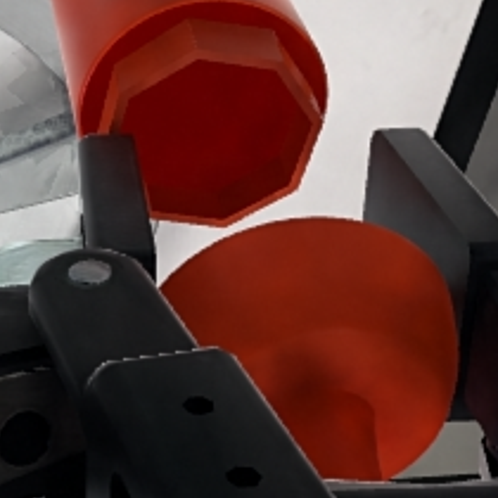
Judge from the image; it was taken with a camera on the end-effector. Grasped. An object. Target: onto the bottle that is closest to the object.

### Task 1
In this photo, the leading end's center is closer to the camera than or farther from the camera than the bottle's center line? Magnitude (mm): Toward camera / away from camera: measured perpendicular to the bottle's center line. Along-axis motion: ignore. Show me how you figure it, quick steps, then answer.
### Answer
Leading end at (291, 335), bottle at (210, 143)
Gap along the axis ≈ 32.4 mm
Pushed straight on, it lands at (242, 164)
Its miss has a component of 28.4 px farther from the camera
Scale that way ≈ 6.01 px/mm
Offset = 28.4 / 6.01 = 4.7 mm
Answer: Farther, 4.7 mm
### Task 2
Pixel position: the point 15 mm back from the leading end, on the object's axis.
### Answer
(319, 439)
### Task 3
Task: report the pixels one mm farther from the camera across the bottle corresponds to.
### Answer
6.1
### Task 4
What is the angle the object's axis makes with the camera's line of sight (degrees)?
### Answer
47 degrees
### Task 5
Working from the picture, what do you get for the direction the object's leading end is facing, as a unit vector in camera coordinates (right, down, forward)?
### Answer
[-0.03, -0.60, 0.80]
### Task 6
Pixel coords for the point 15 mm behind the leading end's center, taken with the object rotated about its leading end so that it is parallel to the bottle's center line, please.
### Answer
(320, 438)
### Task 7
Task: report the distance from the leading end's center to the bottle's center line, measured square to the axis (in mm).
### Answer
5.8 mm
